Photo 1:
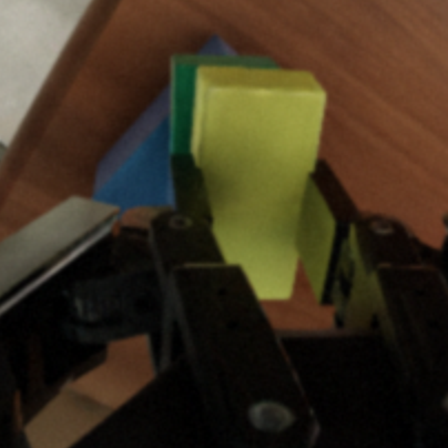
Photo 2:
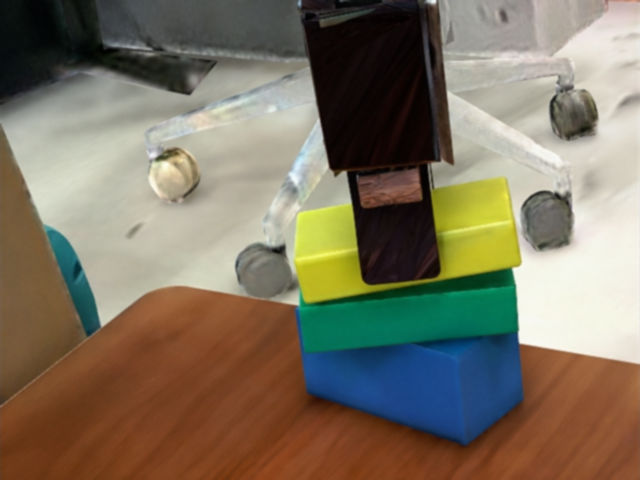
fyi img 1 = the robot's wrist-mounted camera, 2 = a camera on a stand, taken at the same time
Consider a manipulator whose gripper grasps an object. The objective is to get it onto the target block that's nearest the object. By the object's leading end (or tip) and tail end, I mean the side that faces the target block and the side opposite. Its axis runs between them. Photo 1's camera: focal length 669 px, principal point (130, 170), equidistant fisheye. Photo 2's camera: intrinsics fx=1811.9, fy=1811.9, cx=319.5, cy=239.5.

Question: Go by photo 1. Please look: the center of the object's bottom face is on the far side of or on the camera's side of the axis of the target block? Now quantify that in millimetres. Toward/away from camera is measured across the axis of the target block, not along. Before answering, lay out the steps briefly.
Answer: Photo 1: leading end at (243, 175), target block at (222, 174)
Photo 2: leading end at (411, 262), target block at (404, 274)
Let g be the gap along the axis, d the offset away from photo 1's camera, and s the offset to the right in photo 1
s ≈ 5.1 mm
In photo 1 it looks 1.6 mm out along the axis: 0.4 g + 0.92 d - 0.03 s = 1.6
In photo 2 it looks 2.9 mm out along the axis: 0.89 g - 0.15 d - 0.43 s = 2.9
Solving: g = 5.6 mm, d = -0.5 mm
Answer: camera's side, 0.5 mm

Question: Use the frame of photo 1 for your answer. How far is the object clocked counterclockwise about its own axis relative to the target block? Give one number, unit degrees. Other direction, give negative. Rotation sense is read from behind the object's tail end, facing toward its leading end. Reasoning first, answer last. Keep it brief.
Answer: Across its leading end, its midline runs from (188, 173) to (296, 177)
Matched to the target block, that would run from (188, 174) to (296, 175)
So it's rolled about 2° clockwise
Answer: -2

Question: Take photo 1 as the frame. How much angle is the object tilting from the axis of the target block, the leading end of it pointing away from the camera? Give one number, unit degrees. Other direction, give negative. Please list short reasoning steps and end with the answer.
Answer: Leading end at (243, 175)
10 mm back along its center line: (248, 193)
If it were straight, that would be at (248, 190)
The difference has a component of 3.3 px away from the camera
At about 3.6 px/mm, that's 3.3 / 3.6 = 0.9 mm
Its tail end leans asin(0.9 / 10) = 5° that way, so its leading end points towards the camera
Answer: -5
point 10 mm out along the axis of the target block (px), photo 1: (227, 189)
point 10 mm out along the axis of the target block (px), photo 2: (401, 242)
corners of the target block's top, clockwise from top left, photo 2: (298, 263), (506, 241), (517, 285), (298, 308)
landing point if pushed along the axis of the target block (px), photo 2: (413, 280)
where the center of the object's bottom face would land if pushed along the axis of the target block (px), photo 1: (240, 167)
